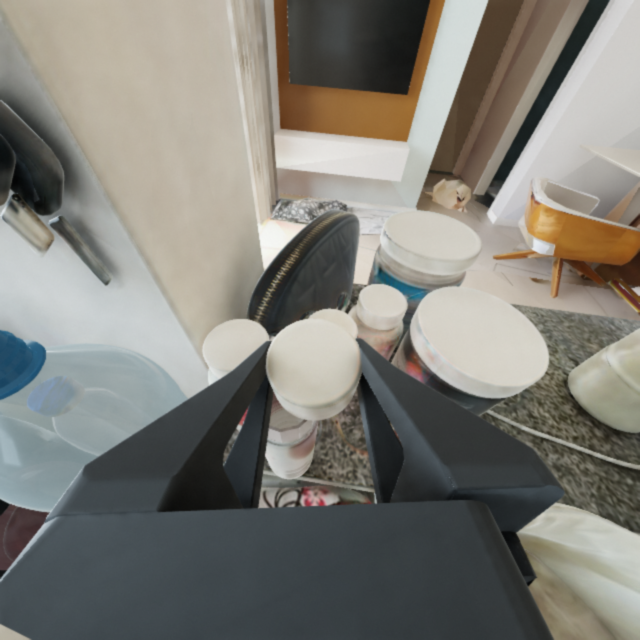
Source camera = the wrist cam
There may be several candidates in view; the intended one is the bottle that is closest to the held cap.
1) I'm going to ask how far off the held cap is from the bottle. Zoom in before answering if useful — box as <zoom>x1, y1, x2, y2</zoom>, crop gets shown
<zoom>190, 270, 390, 470</zoom>
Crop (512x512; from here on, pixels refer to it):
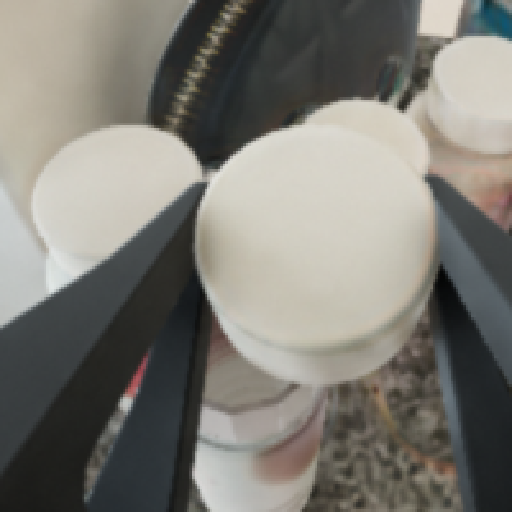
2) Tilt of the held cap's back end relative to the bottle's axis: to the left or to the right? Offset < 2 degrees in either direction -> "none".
Left
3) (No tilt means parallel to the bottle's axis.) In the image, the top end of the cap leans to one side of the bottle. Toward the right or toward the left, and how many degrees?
Toward the left, 3°
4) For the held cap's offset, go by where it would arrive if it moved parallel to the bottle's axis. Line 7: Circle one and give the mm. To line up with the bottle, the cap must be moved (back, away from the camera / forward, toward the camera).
Forward, toward the camera, 2.8 mm
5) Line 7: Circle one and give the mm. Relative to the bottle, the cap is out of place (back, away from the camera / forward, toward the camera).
Back, away from the camera, 2.8 mm
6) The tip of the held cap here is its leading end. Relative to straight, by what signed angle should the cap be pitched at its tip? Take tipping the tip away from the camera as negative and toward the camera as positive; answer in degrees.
+7°
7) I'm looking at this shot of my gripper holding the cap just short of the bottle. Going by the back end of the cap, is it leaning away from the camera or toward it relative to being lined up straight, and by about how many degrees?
Toward the camera, 7°
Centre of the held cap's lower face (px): [319, 274]
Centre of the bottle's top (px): [242, 324]
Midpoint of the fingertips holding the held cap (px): [318, 204]
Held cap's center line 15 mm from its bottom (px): [318, 242]
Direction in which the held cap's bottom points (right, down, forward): [0.00, 0.56, 0.83]
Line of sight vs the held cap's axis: 21 degrees
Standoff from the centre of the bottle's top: 14.2 mm
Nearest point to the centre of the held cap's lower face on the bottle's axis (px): [238, 291]
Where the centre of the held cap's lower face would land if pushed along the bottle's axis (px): [316, 308]
